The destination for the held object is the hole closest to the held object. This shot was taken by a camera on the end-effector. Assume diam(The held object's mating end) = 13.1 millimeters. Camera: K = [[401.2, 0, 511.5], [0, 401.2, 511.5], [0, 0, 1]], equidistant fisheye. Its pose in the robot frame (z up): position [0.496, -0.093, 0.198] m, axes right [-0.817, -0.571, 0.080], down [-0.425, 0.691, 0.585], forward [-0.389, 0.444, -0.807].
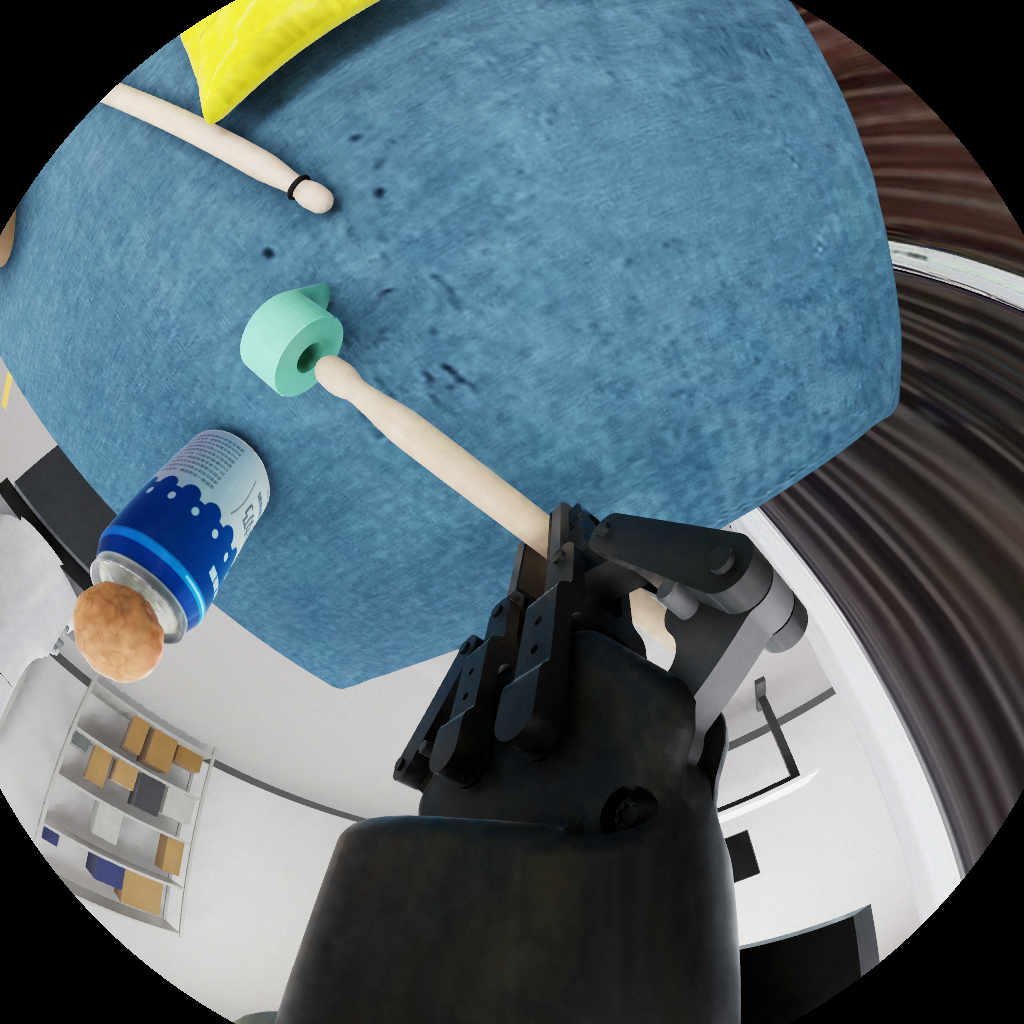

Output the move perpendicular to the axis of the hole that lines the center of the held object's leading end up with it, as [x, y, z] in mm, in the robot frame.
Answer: [0.6, -0.1, 1.5]
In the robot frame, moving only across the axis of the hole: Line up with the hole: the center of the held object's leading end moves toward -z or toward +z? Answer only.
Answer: +z
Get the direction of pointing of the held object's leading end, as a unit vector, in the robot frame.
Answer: [0.97, -0.06, -0.24]
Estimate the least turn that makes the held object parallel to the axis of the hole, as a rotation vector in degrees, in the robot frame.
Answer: [1, 7, 3]
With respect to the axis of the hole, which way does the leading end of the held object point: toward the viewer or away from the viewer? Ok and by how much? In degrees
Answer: 8.1° toward
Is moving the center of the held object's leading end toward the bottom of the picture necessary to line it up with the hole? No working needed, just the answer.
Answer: Yes
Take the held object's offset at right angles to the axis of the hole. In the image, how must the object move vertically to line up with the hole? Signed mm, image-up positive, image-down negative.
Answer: -0.7 mm
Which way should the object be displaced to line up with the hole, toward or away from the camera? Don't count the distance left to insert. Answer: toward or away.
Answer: toward
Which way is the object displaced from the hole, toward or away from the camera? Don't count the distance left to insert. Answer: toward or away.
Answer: away
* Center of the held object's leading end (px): (318, 362)
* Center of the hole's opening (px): (310, 357)
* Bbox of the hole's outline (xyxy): [296, 342, 323, 373]
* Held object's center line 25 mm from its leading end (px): (365, 397)
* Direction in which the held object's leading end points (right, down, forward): [-0.78, -0.60, -0.20]
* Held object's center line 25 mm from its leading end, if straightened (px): (362, 396)
